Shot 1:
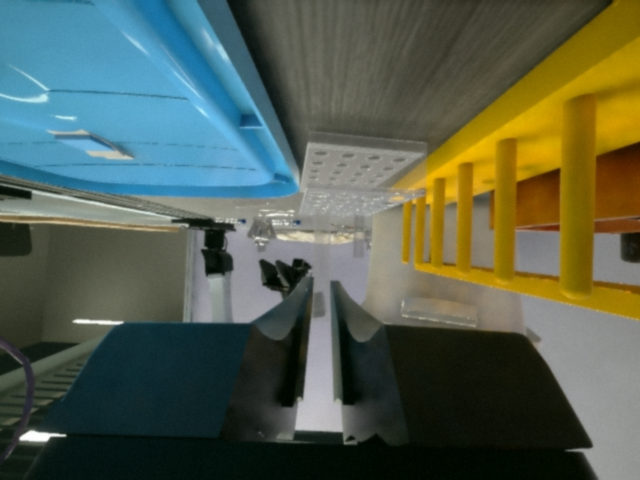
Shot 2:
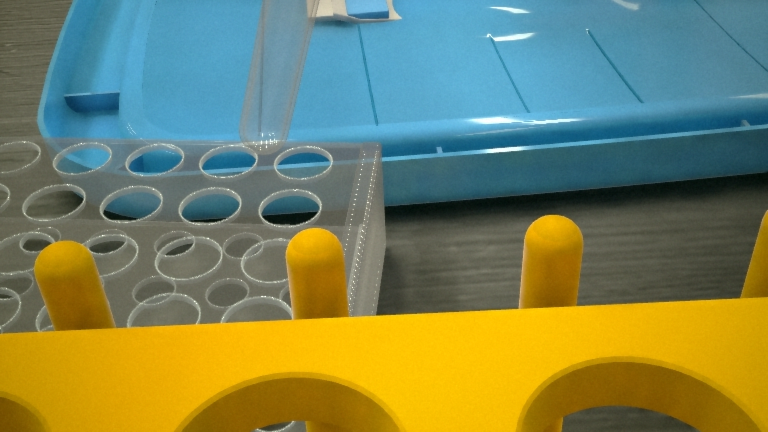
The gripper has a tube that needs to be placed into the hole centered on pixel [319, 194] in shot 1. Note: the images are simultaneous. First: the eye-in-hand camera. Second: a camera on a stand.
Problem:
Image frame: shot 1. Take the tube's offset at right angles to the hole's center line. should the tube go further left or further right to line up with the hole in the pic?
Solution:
further left
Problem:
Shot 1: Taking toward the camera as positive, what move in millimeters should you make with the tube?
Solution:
10 mm
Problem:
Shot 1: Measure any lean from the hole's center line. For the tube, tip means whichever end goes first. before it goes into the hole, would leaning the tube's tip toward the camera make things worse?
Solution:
no
